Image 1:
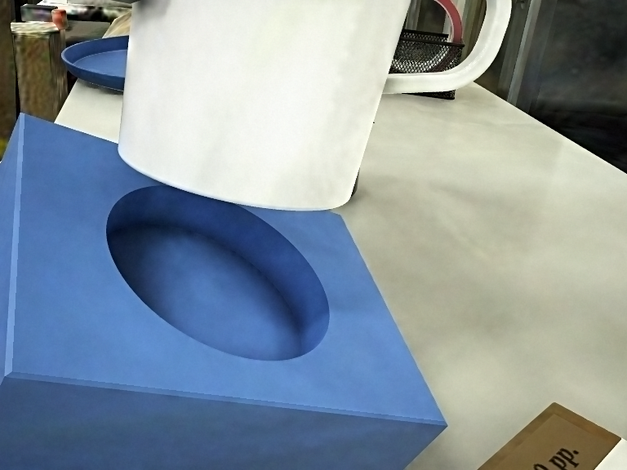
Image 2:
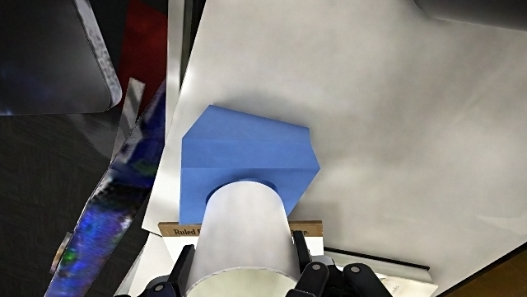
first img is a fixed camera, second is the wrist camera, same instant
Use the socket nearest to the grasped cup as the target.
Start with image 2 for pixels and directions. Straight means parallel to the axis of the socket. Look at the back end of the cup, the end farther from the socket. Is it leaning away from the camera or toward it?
Toward it

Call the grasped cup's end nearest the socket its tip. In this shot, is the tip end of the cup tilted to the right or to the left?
It's tilted to the right.

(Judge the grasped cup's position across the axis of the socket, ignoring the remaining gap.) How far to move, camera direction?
16.0 mm away from the camera.

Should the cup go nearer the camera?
No
